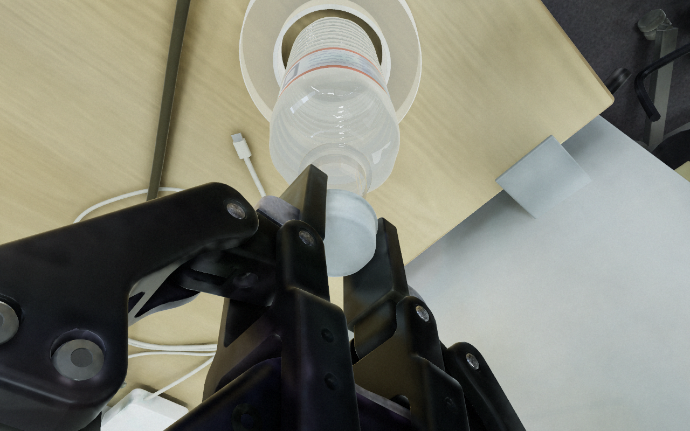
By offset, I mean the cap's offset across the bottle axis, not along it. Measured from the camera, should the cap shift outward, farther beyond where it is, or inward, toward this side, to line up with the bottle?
Outward

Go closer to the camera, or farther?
Farther.
